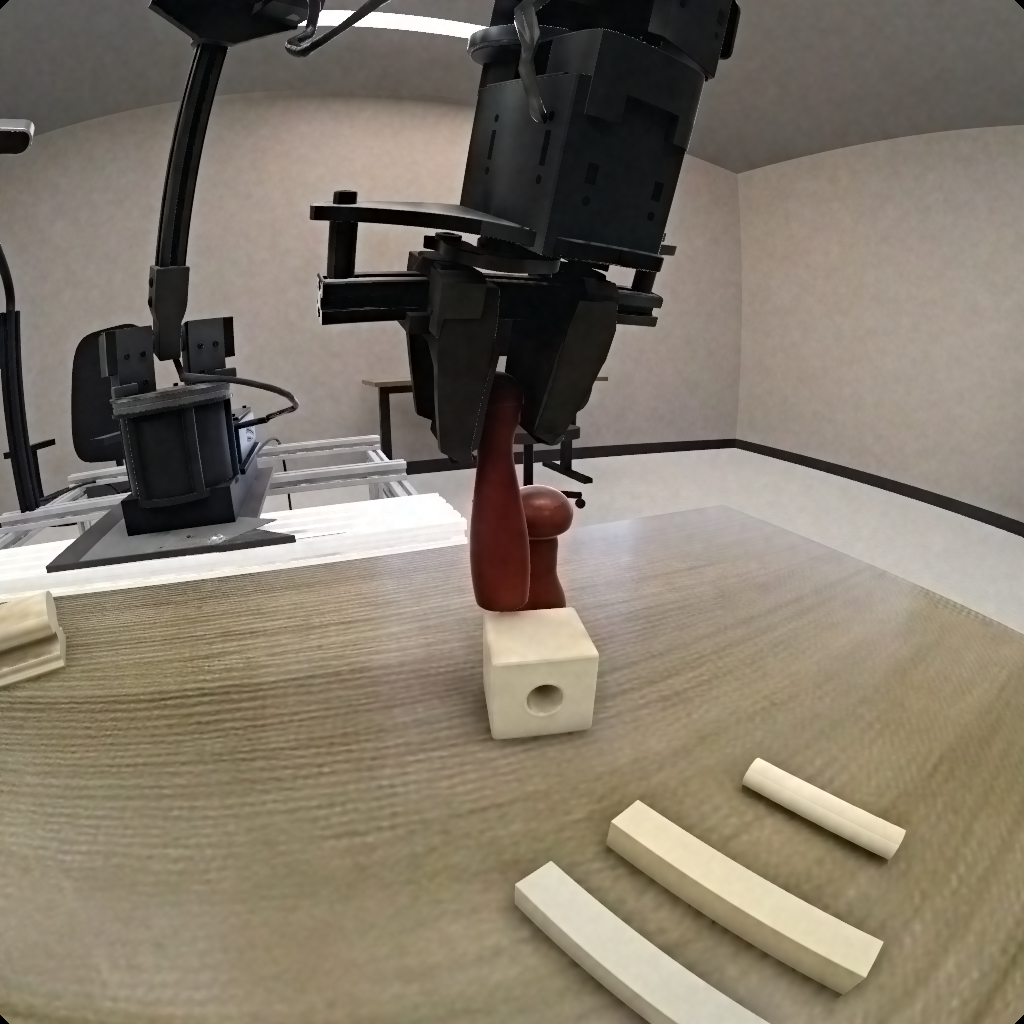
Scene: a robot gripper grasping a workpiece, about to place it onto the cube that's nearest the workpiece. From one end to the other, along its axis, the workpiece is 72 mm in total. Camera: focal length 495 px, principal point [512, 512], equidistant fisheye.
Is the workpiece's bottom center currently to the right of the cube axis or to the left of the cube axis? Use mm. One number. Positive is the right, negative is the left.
-11.0

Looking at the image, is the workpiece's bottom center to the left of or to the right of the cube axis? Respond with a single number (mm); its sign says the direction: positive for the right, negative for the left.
-11.0

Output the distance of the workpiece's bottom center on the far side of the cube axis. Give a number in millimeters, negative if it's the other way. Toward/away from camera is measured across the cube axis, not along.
16.9

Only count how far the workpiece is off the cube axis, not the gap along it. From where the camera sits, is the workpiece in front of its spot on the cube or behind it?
behind

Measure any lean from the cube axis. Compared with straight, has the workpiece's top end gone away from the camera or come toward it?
Away

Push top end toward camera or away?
toward

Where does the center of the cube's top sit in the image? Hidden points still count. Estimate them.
[537, 631]

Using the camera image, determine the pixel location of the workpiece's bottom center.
[502, 601]

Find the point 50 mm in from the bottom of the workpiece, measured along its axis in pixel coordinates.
[494, 446]

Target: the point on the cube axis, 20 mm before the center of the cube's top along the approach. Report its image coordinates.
[538, 569]

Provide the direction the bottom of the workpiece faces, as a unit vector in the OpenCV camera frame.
[0.04, 0.96, 0.27]

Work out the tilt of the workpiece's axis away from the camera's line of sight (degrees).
64 deg

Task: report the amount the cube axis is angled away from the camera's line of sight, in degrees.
59 deg

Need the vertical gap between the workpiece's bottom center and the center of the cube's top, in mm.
1.2 mm

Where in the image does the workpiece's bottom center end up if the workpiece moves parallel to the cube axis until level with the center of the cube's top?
[502, 604]

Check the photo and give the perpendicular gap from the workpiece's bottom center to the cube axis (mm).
20.2 mm
